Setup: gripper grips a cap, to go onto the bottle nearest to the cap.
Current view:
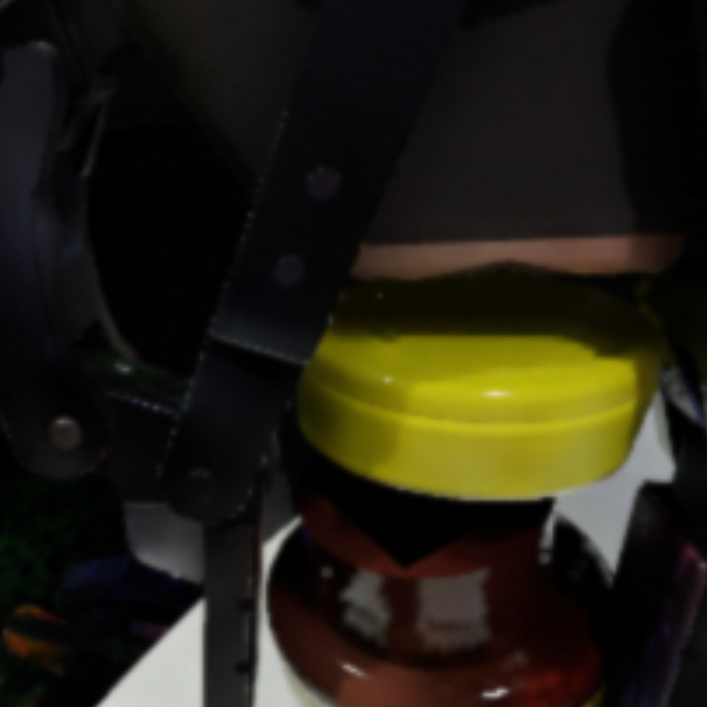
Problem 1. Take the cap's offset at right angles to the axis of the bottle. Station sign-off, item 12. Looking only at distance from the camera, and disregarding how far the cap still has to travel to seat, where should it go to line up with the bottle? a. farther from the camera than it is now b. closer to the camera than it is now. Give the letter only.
b
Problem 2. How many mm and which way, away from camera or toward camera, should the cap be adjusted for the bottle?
4.9 mm toward the camera.
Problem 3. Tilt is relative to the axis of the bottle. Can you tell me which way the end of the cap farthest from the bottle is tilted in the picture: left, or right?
Right
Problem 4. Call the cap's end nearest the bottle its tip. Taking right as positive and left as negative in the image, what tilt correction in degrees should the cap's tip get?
10°
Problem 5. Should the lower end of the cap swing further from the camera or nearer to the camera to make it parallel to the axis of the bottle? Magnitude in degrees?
further, 14°
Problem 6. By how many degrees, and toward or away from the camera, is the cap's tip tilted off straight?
14 degrees, toward the camera.
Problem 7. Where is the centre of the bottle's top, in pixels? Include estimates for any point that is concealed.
(416, 486)
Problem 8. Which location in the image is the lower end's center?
(451, 417)
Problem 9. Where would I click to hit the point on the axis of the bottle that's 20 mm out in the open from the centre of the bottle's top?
(407, 378)
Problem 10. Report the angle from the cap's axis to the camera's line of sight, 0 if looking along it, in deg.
62°
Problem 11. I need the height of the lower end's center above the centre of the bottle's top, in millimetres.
8.1 mm
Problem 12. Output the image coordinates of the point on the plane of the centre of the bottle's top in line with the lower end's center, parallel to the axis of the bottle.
(453, 459)
